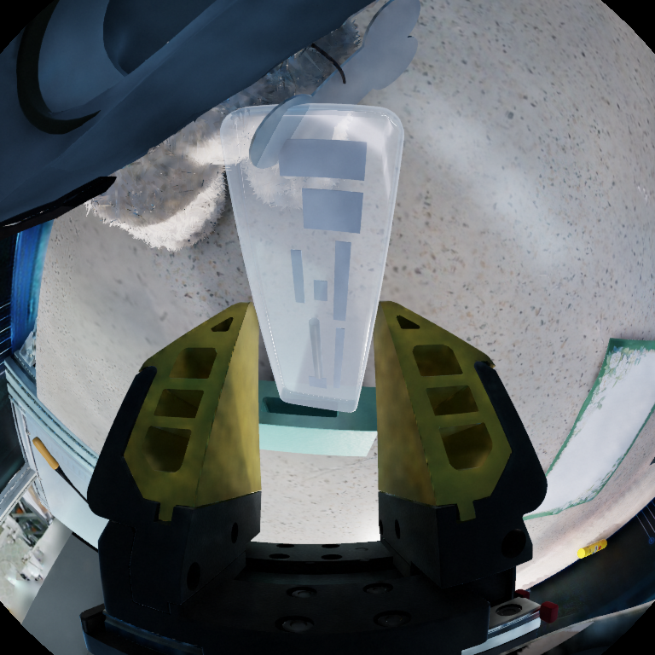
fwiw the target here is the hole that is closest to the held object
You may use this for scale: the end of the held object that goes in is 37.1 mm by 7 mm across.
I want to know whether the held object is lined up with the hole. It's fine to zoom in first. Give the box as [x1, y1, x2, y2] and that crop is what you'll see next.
[90, 70, 470, 450]
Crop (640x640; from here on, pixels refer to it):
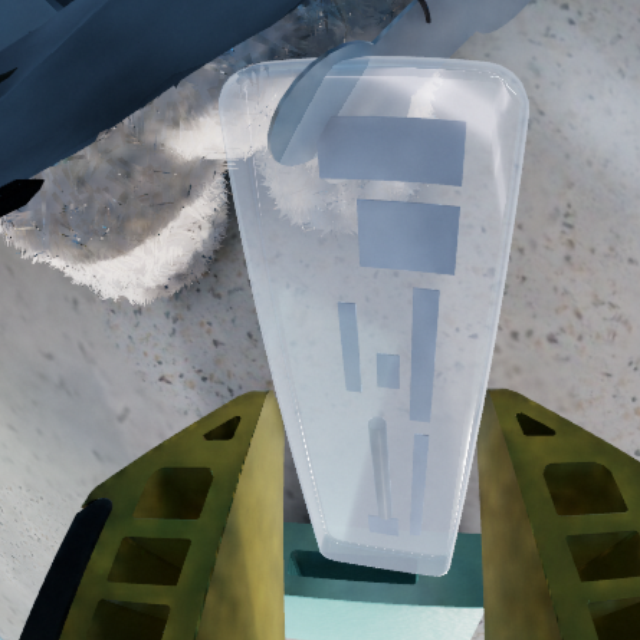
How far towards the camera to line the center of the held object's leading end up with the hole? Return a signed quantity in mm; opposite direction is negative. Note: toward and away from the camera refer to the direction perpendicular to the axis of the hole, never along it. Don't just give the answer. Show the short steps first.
Leading end at [385, 560], hole at [352, 567]
Gap along the axis ≈ 2.7 mm
Pushed straight in, it lands at [385, 564]
Its miss has a component of 0.4 px away from the camera
Scale that way ≈ 3.04 px/mm
Offset = 0.4 / 3.04 = 0.1 mm
Final answer: +0.1
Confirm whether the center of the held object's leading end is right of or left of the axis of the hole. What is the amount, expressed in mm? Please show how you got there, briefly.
Leading end at [385, 560], hole at [352, 567]
Gap along the axis ≈ 2.7 mm
Pushed straight in, it lands at [385, 564]
Its miss has a component of 33.1 px right
Scale that way ≈ 3.4 px/mm
Offset = 33.1 / 3.4 = 9.7 mm
Final answer: 9.7 mm right
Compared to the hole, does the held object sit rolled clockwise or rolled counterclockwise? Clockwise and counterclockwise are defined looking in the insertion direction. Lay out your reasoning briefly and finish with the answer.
Across its leading end, its midline runs from [328, 550] to [443, 568]
Matched to the hole, that would run from [327, 556] to [443, 562]
So it's rolled about 6° clockwise
Final answer: clockwise
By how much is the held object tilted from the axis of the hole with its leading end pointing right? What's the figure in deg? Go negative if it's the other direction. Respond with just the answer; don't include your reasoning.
+1
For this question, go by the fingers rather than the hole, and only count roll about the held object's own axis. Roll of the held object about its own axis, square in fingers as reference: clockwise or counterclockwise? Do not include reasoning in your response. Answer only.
clockwise
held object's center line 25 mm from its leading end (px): [383, 517]
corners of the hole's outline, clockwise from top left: [290, 549], [419, 558], [418, 584], [286, 574]
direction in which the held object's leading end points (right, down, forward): [0.00, 0.64, 0.77]
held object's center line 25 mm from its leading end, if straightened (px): [384, 516]
